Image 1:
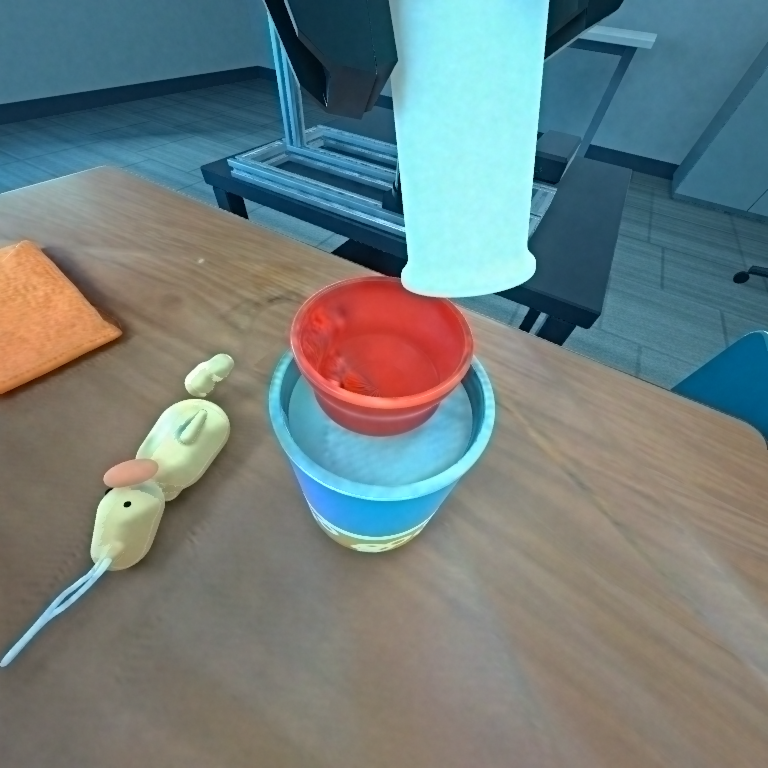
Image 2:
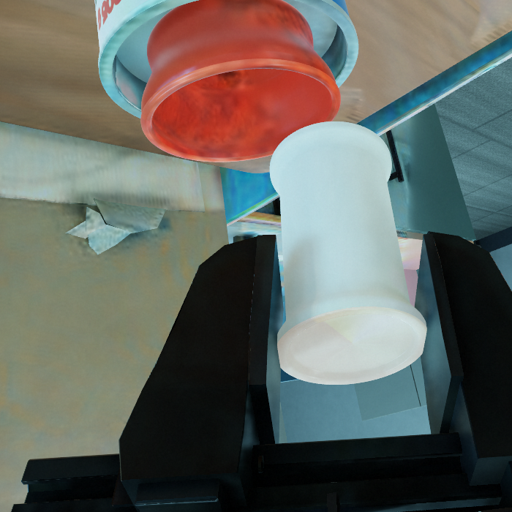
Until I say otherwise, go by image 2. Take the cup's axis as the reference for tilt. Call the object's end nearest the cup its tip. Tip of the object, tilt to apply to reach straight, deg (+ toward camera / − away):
22°
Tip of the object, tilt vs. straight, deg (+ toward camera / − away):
-22°
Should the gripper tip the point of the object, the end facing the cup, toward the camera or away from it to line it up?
Toward the camera
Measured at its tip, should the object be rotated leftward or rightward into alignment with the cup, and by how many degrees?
Leftward, 6°
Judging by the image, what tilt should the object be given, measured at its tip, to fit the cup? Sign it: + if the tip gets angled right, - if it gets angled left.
-6°
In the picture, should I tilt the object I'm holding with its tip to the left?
Yes
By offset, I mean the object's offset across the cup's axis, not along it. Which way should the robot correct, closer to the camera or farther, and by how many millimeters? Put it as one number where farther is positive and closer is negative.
-3.0 mm
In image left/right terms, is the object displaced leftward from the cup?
No
